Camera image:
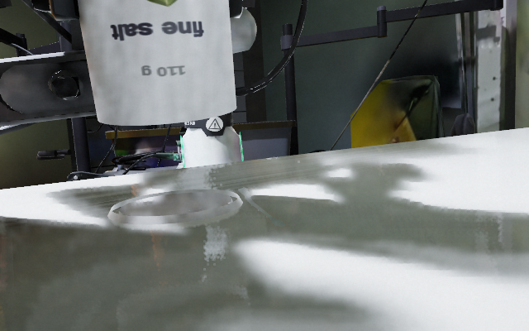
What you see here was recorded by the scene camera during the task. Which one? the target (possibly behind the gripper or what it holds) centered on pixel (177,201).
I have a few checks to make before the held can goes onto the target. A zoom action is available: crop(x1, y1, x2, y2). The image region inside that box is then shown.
crop(0, 0, 310, 310)
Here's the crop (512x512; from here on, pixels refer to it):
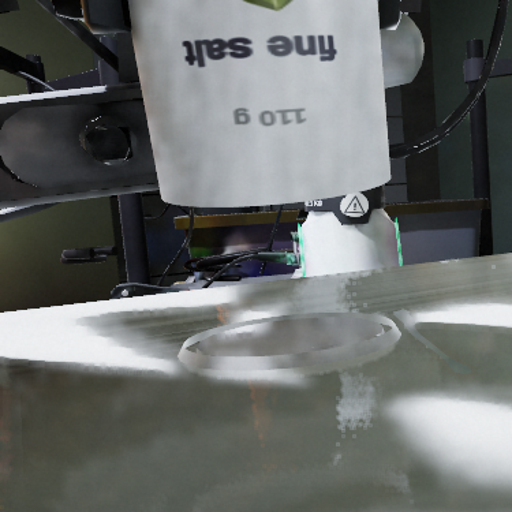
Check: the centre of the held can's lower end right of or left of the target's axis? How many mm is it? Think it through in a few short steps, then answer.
Lower end at [280, 184], target at [292, 332]
Gap along the axis ≈ 27.5 mm
Pushed straight on, it lands at [292, 332]
Its miss has a component of 0.4 px right
Scale that way ≈ 5.49 px/mm
Offset = 0.4 / 5.49 = 0.1 mm
Final answer: right, 0.1 mm
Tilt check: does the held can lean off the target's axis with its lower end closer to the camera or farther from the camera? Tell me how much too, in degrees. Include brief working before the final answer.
Lower end at [280, 184]
20 mm back along its center line: [265, 70]
If it were straight, that would be at [270, 72]
The difference has a component of 4.2 px closer to the camera
At about 1.18 px/mm, that's 4.2 / 1.18 = 3.6 mm
Its tail end leans asin(3.6 / 20) = 10° that way, so its lower end points farther from the camera
Final answer: farther, 10°
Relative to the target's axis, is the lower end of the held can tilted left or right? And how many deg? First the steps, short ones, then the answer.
Lower end at [280, 184]
20 mm back along its center line: [265, 70]
If it were straight, that would be at [270, 72]
The difference has a component of 4.6 px left
At about 5.85 px/mm, that's 4.6 / 5.85 = 0.8 mm
Its tail end leans asin(0.8 / 20) = 2° that way, so its lower end points right
Final answer: right, 2°
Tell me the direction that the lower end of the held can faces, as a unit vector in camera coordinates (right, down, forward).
[0.05, 0.95, 0.29]
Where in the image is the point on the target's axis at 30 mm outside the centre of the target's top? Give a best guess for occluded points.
[278, 170]
